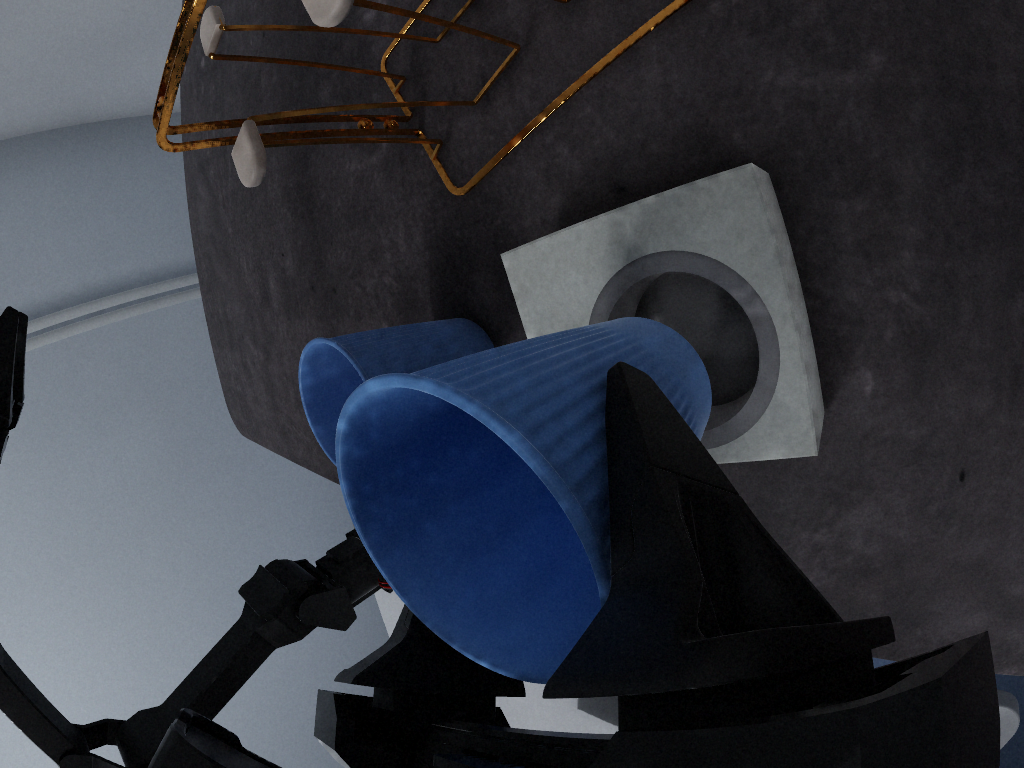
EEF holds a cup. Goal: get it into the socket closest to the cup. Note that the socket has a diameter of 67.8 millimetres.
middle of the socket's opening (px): [677, 355]
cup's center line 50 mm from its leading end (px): [577, 444]
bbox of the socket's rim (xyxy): [604, 271, 759, 432]
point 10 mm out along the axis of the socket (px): [669, 362]
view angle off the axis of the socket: 24.4°
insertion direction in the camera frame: [0.60, -0.31, 0.73]
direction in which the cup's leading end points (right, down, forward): [0.60, -0.33, 0.72]
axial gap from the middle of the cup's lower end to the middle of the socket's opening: 17.2 mm
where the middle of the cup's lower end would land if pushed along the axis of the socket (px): [657, 376]

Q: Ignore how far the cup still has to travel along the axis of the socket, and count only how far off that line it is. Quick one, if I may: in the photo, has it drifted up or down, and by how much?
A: Down, 11.1 mm

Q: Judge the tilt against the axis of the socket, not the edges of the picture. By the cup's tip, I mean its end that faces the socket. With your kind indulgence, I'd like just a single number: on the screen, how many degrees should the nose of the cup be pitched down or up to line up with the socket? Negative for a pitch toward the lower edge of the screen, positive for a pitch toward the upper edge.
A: -1.6°

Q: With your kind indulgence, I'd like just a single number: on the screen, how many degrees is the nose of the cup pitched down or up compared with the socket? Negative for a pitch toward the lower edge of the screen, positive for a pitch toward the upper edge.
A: +1.6°
